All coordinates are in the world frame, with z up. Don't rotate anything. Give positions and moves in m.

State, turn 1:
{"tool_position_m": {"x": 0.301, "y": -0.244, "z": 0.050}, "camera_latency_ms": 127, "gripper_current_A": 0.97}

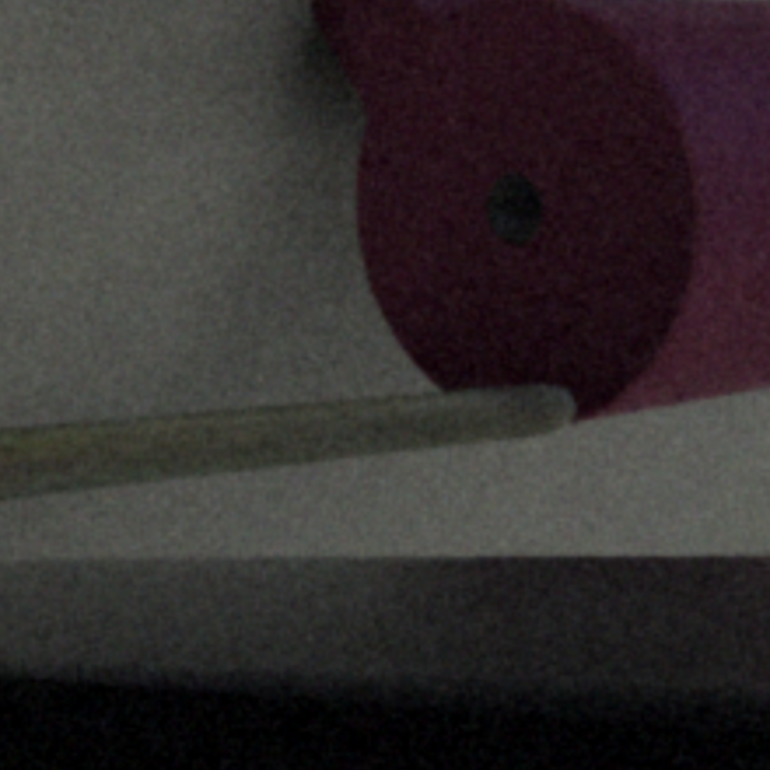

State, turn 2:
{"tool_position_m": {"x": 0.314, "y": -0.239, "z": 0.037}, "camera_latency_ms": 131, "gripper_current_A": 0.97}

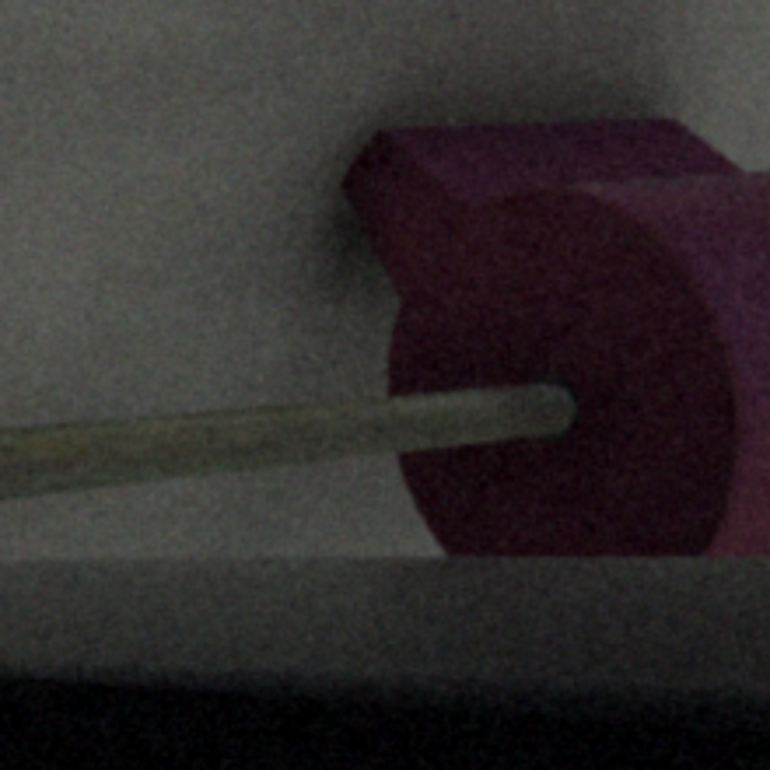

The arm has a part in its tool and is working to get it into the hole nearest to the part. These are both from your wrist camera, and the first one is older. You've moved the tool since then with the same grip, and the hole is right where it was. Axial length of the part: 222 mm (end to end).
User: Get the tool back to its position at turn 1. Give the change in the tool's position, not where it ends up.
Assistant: {"x": -0.013, "y": -0.005, "z": 0.013}
